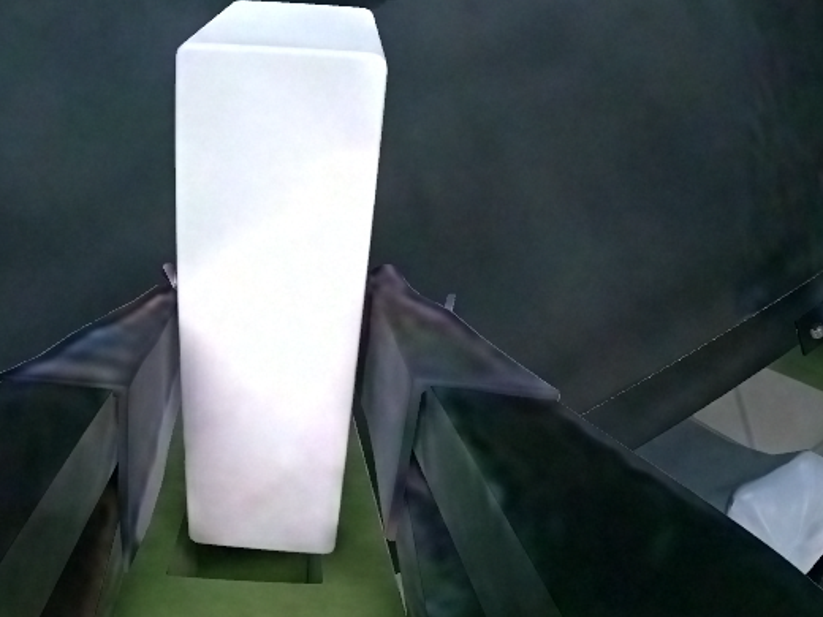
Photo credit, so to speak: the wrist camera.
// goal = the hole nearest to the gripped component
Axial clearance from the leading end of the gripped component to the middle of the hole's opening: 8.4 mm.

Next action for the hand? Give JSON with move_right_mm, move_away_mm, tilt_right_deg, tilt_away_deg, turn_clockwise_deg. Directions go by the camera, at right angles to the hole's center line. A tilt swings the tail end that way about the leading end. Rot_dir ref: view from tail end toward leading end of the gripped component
{"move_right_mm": -3.1, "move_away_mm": -3.4, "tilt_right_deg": 0, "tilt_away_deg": 20, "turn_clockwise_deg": -3}

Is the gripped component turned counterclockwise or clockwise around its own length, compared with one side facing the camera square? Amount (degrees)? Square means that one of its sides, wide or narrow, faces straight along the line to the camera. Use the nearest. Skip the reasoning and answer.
Clockwise, 3°

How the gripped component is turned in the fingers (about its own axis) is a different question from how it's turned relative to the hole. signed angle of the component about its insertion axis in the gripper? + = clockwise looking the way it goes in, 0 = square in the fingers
+4°
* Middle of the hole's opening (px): (250, 521)
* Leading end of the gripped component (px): (271, 465)
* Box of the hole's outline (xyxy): [165, 472, 323, 584]
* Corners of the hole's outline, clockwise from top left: (196, 472), (314, 478), (323, 584), (165, 575)
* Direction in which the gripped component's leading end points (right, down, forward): [-0.06, 0.90, 0.43]
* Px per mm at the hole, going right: 6.3
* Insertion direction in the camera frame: [-0.05, 0.99, 0.10]
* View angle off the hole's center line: 63°
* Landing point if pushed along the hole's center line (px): (270, 512)
